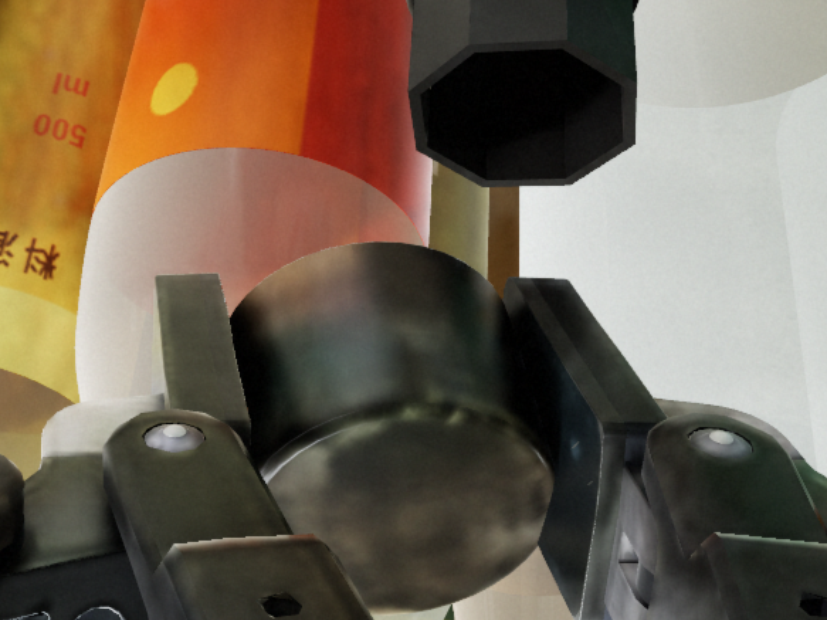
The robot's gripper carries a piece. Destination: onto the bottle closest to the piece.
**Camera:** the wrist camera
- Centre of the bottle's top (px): x=522, y=117
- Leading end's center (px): x=363, y=351
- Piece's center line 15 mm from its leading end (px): x=381, y=450
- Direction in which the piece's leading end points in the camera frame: [-0.03, -0.62, 0.78]
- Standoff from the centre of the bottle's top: 29.5 mm
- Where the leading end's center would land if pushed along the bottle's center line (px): x=379, y=154
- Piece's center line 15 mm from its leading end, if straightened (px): x=353, y=467
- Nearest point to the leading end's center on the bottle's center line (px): x=520, y=321
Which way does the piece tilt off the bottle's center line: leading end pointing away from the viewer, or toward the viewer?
Away
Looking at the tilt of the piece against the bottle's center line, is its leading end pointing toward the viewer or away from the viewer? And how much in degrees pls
Away, 13 deg
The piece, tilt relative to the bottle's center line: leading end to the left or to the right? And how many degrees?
Left, 12 deg
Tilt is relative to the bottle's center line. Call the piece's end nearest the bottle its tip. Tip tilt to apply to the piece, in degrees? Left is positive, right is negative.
-12°
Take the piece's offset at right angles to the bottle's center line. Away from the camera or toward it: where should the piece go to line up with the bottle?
Toward it
